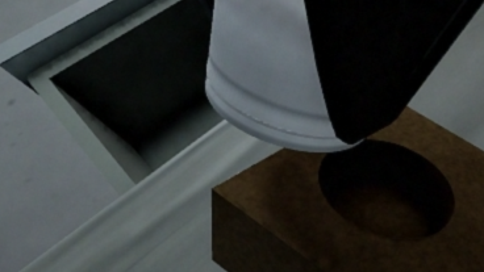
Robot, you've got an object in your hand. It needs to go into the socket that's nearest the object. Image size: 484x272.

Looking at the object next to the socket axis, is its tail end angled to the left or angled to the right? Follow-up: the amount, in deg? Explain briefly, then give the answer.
Leading end at [293, 103]
10 mm back along its center line: [305, 58]
If it were straight, that would be at [299, 59]
The difference has a component of 4.5 px to the right
At about 5.5 px/mm, that's 4.5 / 5.5 = 0.8 mm
Its tail end leans asin(0.8 / 10) = 5° that way, so its leading end points to the left
So: Right, 5°
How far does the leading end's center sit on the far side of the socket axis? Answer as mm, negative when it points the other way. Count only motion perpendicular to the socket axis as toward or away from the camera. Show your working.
Leading end at [293, 103], socket at [389, 183]
Gap along the axis ≈ 20.0 mm
Pushed straight in, it lands at [282, 175]
Its miss has a component of 18.7 px nearer to the camera
Scale that way ≈ 2.73 px/mm
Offset = 18.7 / 2.73 = 6.8 mm
So: -6.8
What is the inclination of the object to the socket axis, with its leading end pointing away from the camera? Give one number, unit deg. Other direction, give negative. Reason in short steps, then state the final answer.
If it were straight, the object would be seen about 57° from end-on
It's seen about 62° from end-on
Its tail end leans 62 - 57 = 5° further from the camera, so its leading end points nearer to the camera
So: -5
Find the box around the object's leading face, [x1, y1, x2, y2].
[205, 63, 368, 153]
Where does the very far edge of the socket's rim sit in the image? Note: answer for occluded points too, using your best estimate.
[394, 143]
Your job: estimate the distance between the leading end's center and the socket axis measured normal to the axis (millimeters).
26.3 mm
